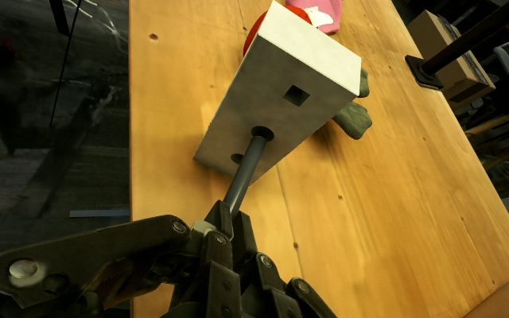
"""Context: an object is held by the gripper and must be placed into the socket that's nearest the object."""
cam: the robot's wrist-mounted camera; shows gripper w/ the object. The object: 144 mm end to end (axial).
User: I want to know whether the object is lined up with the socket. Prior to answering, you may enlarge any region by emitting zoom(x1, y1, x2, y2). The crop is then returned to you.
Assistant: zoom(210, 90, 310, 190)
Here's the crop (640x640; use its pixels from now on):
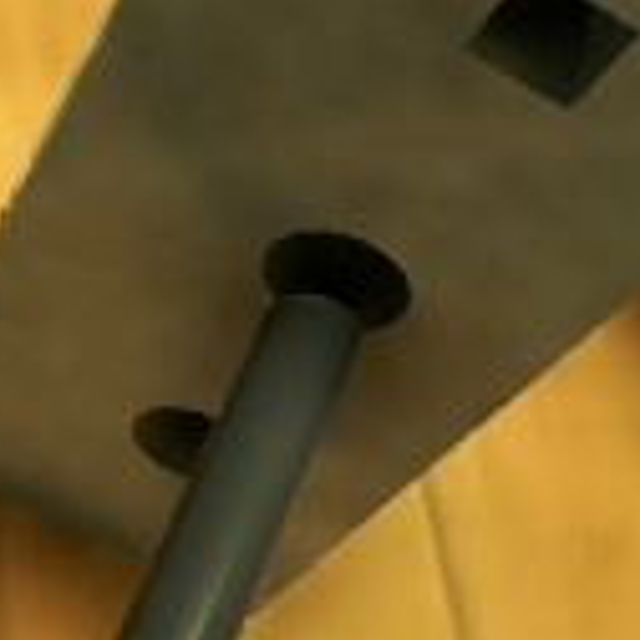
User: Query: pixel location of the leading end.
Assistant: [321, 315]
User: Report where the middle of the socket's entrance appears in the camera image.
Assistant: [335, 282]
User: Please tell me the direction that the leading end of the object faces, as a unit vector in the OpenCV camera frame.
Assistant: [0.34, -0.80, 0.49]
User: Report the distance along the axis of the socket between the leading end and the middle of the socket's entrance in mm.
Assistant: 2.5 mm
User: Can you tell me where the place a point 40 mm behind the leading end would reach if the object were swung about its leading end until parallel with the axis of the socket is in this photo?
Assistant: [221, 621]
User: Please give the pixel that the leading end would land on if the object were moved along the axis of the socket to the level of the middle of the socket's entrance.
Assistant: [326, 299]
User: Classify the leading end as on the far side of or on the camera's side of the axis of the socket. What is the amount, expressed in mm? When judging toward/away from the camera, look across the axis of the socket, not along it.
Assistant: Far side, 3.3 mm
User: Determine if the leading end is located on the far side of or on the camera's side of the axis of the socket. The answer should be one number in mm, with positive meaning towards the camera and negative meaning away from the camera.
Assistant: -3.3
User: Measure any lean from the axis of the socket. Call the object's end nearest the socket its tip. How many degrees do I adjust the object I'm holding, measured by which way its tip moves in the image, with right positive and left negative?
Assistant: -4.6°
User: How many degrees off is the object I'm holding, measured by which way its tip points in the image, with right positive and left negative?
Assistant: 4.6°
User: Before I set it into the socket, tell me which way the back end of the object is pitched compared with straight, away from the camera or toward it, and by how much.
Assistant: Away from the camera by 3.0°
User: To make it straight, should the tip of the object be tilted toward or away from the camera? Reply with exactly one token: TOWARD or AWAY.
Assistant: AWAY
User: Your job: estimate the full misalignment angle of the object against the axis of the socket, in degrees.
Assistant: 5.4 degrees
